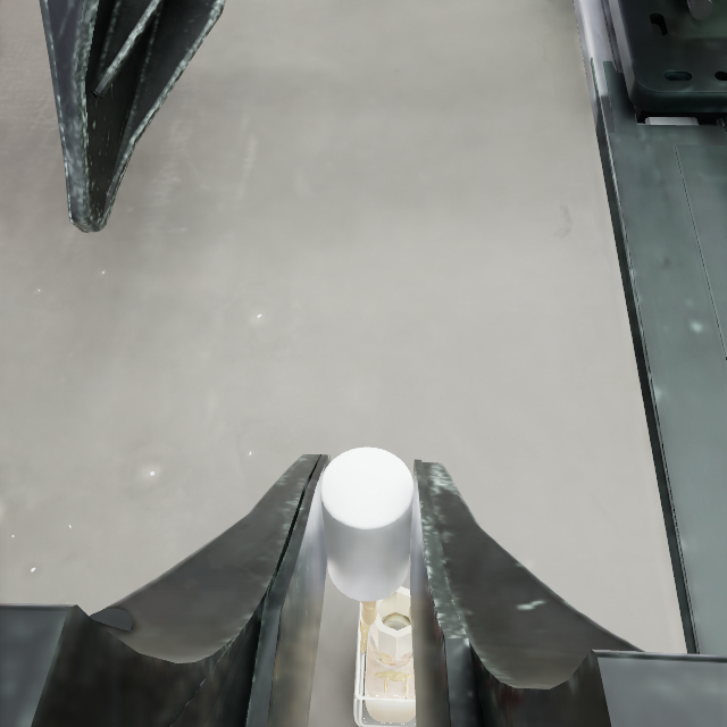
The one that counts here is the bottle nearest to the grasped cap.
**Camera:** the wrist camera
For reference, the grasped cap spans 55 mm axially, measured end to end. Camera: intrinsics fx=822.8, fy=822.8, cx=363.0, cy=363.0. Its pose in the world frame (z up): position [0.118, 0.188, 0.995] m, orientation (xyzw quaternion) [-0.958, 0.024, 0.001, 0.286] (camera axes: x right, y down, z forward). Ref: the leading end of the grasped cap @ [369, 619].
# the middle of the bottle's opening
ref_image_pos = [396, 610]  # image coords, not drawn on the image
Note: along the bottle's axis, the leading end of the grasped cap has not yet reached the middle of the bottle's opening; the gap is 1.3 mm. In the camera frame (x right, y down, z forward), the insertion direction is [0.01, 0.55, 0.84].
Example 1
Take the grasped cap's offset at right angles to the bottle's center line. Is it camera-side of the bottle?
Yes.

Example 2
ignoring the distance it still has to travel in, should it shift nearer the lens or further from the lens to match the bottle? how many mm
further from the lens, 2.4 mm

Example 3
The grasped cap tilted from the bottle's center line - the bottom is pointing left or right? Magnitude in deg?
0.1° right

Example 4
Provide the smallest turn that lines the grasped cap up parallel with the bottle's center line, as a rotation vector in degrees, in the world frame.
[6, 0, 0]
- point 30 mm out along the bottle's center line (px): [400, 562]
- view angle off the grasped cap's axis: 21.7°
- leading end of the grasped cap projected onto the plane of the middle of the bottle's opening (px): [369, 621]

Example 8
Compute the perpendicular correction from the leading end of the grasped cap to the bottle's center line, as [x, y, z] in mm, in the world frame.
[5.9, 1.9, 0.0]

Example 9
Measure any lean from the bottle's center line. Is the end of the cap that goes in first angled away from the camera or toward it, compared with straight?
toward

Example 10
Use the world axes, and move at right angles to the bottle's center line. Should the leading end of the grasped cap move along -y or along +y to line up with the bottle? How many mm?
1.9 mm +y
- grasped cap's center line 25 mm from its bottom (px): [368, 567]
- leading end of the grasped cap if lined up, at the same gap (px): [397, 609]

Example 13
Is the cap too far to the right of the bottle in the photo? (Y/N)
N

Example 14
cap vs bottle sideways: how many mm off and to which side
5.8 mm, left
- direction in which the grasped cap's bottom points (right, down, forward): [0.01, 0.63, 0.78]

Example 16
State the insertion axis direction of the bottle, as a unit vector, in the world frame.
[0.00, 0.00, -1.00]
